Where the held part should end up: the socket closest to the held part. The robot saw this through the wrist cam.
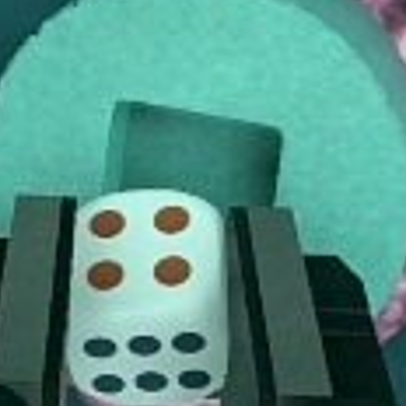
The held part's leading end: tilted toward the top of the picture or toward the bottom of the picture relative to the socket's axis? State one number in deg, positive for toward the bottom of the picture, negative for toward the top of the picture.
-29
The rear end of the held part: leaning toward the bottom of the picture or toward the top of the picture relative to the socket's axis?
down
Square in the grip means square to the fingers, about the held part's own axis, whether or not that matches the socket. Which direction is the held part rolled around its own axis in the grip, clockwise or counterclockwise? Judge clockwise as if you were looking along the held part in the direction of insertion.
counterclockwise
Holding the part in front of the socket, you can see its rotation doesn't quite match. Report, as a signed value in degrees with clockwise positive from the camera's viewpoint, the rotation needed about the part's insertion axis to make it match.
+9 degrees
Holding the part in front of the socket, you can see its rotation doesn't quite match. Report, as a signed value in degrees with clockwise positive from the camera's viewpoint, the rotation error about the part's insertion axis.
-9 degrees
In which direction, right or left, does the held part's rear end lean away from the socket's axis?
right
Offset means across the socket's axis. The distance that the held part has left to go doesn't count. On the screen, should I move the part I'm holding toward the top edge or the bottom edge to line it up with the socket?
bottom
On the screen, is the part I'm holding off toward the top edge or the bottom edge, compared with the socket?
top
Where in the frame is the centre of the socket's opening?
(187, 194)
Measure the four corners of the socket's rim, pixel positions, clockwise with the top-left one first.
(112, 96), (285, 127), (261, 291), (94, 257)
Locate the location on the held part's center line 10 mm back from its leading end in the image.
(148, 305)
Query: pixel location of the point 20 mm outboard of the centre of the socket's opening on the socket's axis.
(153, 248)
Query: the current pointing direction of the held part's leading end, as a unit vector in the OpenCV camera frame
[0.06, -0.68, 0.73]
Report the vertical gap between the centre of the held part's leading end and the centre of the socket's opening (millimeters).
22.0
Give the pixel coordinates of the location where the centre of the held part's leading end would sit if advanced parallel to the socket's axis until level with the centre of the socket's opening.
(188, 176)
